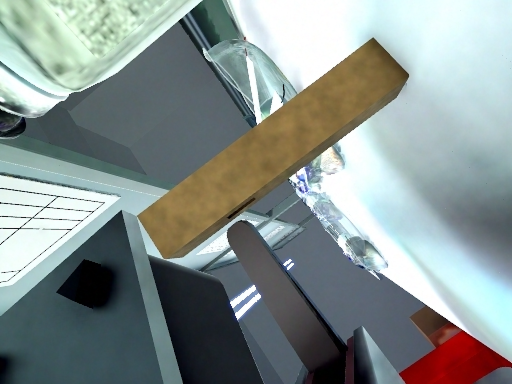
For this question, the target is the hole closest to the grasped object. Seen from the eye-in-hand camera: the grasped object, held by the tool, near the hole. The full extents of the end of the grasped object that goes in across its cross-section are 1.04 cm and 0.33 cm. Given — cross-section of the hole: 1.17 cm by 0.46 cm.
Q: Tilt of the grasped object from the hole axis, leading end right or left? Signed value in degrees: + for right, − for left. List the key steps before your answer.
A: Leading end at (234, 224)
50 mm back along its center line: (330, 361)
If it were straight, that would be at (330, 360)
The difference has a component of 0.4 px left
At about 3.41 px/mm, that's 0.4 / 3.41 = 0.1 mm
Its tail end leans asin(0.1 / 50) = 0° that way
=> 0
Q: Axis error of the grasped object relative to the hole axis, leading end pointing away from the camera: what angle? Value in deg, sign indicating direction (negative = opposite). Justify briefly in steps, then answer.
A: If it were straight, the grasped object would be seen about 80° from end-on
It's seen about 79° from end-on
Its tail end leans 80 - 79 = 1° toward the camera, so its leading end points away from the camera
=> 1
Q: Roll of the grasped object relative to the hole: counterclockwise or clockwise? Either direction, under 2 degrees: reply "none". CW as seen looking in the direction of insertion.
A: Counterclockwise
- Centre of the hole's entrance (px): (241, 208)
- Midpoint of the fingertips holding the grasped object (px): (355, 382)
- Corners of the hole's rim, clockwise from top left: (226, 218), (253, 197), (256, 199), (229, 219)
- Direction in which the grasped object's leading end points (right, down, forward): [-0.58, -0.78, 0.23]
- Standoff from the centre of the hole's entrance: 3.7 mm
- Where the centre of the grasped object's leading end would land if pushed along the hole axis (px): (228, 215)
